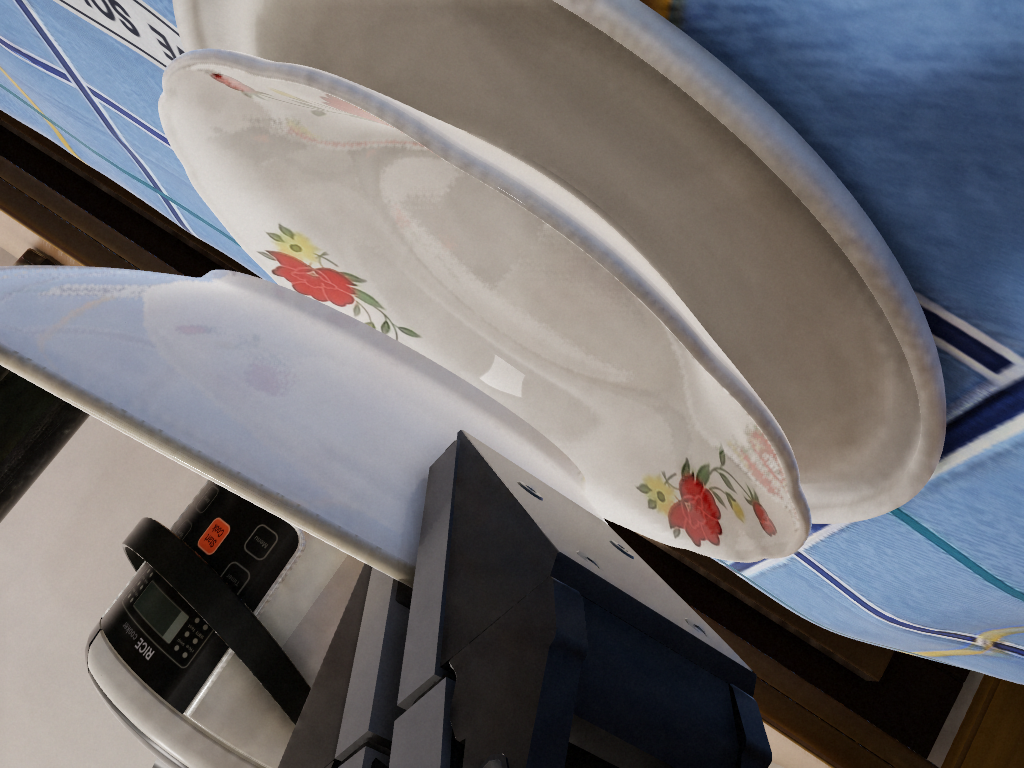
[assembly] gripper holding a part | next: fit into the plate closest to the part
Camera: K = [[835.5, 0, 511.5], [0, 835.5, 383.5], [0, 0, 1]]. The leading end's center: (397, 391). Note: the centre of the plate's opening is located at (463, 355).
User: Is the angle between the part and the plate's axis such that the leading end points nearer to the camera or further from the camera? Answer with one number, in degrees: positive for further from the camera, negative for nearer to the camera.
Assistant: -1.3

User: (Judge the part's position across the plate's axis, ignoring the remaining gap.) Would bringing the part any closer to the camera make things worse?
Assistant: Yes

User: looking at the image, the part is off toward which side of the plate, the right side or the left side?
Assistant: the left side

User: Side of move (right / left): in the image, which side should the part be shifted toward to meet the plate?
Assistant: Right

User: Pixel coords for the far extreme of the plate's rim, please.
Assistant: (421, 405)

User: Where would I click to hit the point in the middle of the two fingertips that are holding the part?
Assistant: (497, 532)

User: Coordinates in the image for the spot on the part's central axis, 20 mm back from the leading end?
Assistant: (352, 469)

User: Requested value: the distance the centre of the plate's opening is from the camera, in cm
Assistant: 20.9 cm

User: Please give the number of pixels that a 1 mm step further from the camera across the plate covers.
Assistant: 1.0

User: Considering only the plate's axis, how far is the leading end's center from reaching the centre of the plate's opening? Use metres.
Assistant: 0.020 m

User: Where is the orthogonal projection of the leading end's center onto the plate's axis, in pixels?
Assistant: (416, 419)

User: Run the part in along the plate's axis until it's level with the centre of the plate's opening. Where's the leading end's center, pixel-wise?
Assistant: (449, 322)

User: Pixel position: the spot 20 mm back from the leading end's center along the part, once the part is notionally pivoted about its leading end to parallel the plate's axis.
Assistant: (343, 463)
